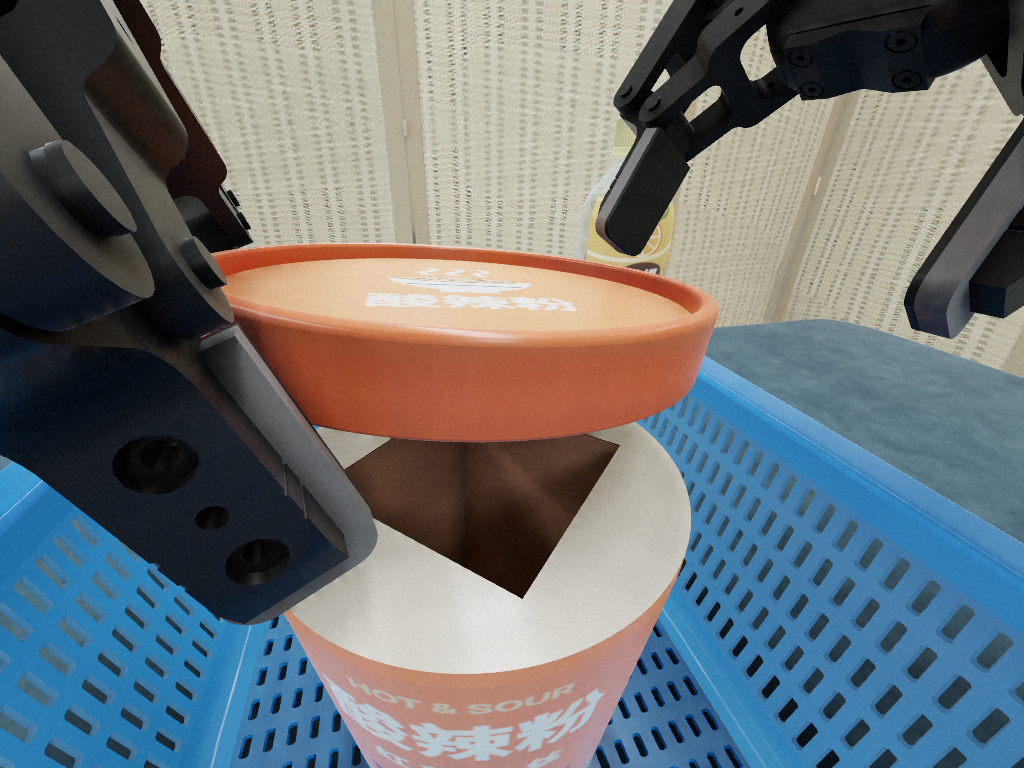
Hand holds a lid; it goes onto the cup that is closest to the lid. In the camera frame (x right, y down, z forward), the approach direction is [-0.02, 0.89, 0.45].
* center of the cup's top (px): (481, 464)
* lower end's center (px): (464, 330)
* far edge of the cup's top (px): (477, 377)
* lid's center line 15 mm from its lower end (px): (466, 273)
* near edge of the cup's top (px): (491, 674)
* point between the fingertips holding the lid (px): (311, 453)
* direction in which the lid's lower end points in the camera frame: [-0.08, 0.92, 0.38]
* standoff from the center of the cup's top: 34.3 mm
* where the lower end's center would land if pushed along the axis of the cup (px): (467, 437)
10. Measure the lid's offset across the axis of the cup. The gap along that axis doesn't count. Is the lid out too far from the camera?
Yes
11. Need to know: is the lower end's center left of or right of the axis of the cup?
left
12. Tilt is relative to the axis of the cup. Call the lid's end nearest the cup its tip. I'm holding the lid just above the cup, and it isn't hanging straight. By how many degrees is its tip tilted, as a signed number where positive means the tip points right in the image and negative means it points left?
-4°
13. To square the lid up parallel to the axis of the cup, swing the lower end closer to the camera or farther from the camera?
farther
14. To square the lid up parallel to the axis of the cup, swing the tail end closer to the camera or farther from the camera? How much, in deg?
closer, 4°
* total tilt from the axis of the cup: 5°
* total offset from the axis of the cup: 13.8 mm
